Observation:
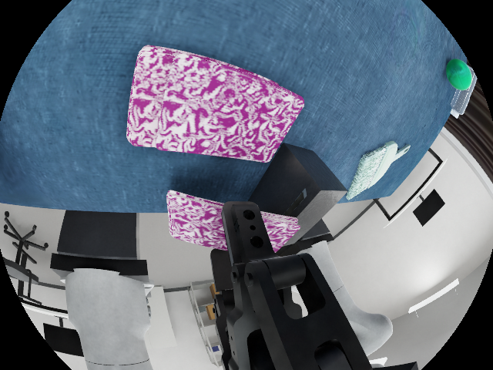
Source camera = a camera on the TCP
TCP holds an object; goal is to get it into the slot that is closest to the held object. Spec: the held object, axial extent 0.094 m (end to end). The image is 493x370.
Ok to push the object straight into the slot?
Not yet. Tilt the object's tail end 17 deg down in the image and 18 deg closer to the camera, pivoting on its leading end. Shift the object 20 mm up in the image and 2 mm farther from the camera. Then guide it straight in.

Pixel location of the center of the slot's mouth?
(283, 218)

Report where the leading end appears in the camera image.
(285, 242)

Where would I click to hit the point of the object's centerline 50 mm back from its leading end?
(223, 231)

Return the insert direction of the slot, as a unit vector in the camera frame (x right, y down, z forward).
[0.86, 0.04, 0.51]

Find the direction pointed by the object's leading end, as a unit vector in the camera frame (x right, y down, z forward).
[0.96, 0.23, 0.15]

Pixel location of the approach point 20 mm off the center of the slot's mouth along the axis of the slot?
(264, 220)

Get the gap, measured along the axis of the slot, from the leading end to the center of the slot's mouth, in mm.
3 mm

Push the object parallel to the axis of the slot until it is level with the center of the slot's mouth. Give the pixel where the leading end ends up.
(288, 241)

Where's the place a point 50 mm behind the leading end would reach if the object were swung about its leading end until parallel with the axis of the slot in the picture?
(228, 253)

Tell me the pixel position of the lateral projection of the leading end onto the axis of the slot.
(280, 218)
